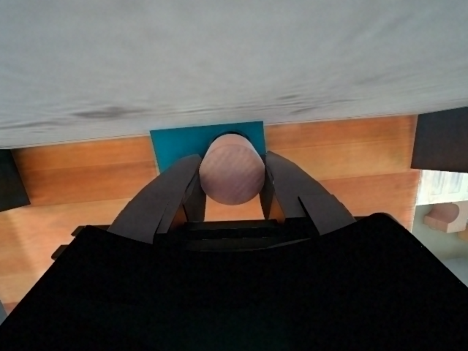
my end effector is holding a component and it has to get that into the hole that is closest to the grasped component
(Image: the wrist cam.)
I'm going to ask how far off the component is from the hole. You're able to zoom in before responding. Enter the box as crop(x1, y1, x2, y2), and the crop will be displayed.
crop(150, 90, 260, 200)
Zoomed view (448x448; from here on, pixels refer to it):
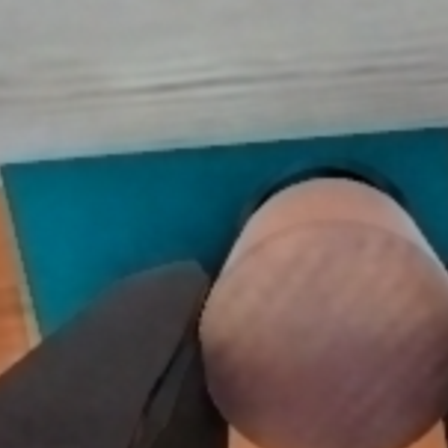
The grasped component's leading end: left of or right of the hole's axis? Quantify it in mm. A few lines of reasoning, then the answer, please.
Leading end at (330, 277), hole at (328, 255)
Gap along the axis ≈ 5.6 mm
Pushed straight in, it lands at (329, 274)
Its miss has a component of 1.0 px right
Scale that way ≈ 6.4 px/mm
Offset = 1.0 / 6.4 = 0.2 mm
Final answer: Right, 0.2 mm
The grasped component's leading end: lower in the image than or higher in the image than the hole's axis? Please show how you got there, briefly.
Leading end at (330, 277), hole at (328, 255)
Gap along the axis ≈ 5.6 mm
Pushed straight in, it lands at (329, 274)
Its miss has a component of 18.7 px down in the image
Scale that way ≈ 6.44 px/mm
Offset = 18.7 / 6.44 = 2.9 mm
Final answer: Lower
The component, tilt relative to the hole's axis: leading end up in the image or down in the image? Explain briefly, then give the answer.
Leading end at (330, 277)
20 mm back along its center line: (333, 325)
If it were straight, that would be at (336, 291)
The difference has a component of 34.9 px down in the image
At about 8.47 px/mm, that's 34.9 / 8.47 = 4.1 mm
Its rear end leans asin(4.1 / 20) = 12° that way, so its leading end points up in the image
Final answer: Up
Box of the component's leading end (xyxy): [233, 177, 427, 365]
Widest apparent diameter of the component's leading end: 194 px
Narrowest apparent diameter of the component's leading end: 187 px
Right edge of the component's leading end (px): (427, 277)
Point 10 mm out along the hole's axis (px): (330, 258)
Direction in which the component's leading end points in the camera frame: [-0.03, -0.39, 0.92]
